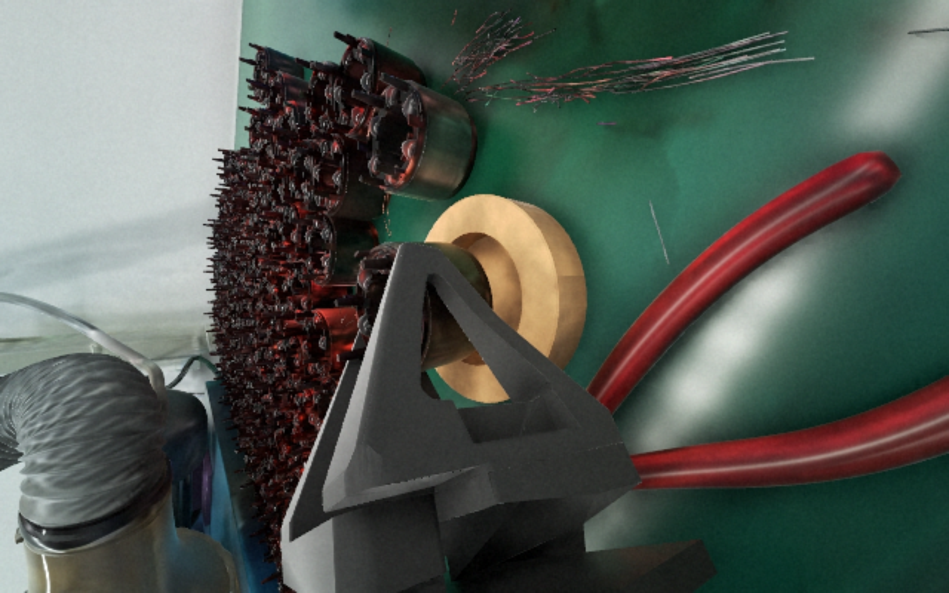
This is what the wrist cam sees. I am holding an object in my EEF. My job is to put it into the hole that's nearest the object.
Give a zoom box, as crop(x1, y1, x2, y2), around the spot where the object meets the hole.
crop(310, 140, 580, 410)
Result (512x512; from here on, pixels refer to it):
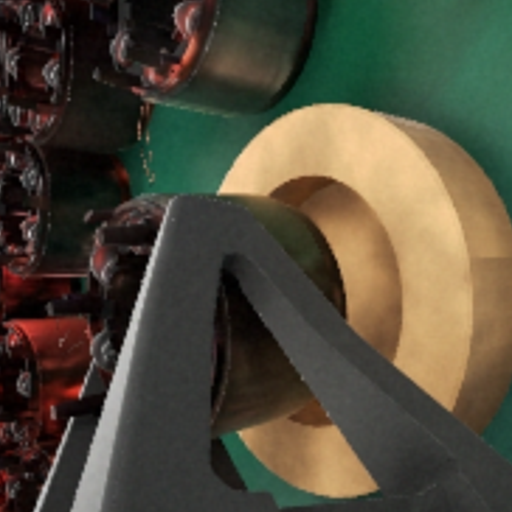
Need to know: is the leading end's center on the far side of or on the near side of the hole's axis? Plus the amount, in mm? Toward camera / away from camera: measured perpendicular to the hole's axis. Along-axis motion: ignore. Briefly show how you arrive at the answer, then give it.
Leading end at (273, 305), hole at (304, 301)
Gap along the axis ≈ 2.8 mm
Pushed straight in, it lands at (282, 304)
Its miss has a component of 22.3 px to the far side
Scale that way ≈ 2.99 px/mm
Offset = 22.3 / 2.99 = 7.5 mm
Answer: 7.5 mm to the far side
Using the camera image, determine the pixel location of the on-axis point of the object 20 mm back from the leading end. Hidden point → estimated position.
(196, 315)
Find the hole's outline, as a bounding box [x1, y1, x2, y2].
[230, 175, 402, 427]
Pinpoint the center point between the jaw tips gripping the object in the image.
(166, 278)
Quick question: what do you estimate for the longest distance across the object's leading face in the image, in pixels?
206
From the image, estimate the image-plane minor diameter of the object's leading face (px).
132
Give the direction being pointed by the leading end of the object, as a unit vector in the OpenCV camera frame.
[0.73, -0.10, 0.68]
